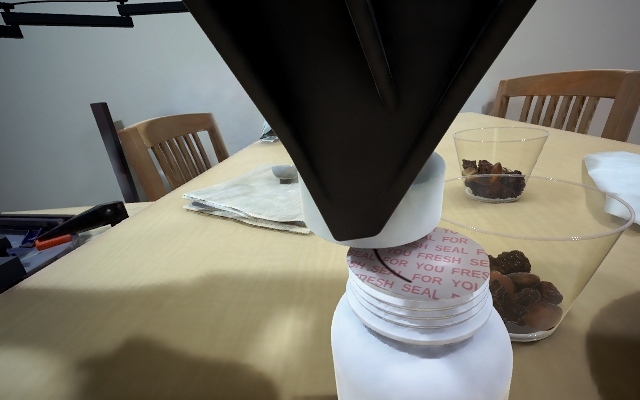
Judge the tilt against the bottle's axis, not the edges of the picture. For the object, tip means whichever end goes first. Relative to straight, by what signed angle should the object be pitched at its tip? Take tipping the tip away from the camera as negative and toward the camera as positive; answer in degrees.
+6.5°

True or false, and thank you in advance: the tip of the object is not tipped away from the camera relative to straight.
False

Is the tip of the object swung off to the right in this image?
No.

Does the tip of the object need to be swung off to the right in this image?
Yes.

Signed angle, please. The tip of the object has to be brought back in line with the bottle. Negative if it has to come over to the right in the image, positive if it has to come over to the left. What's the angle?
-2.5°

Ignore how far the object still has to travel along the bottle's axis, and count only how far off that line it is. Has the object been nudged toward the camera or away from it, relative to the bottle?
Away from it

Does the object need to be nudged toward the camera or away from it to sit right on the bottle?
Toward it

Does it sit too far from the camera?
Yes.

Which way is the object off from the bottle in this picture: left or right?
left

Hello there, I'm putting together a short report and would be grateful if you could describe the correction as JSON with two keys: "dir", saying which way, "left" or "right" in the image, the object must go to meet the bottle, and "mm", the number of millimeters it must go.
{"dir": "right", "mm": 13.3}

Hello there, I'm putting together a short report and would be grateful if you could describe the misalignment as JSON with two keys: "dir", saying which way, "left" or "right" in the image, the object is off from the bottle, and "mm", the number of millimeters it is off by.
{"dir": "left", "mm": 13.3}
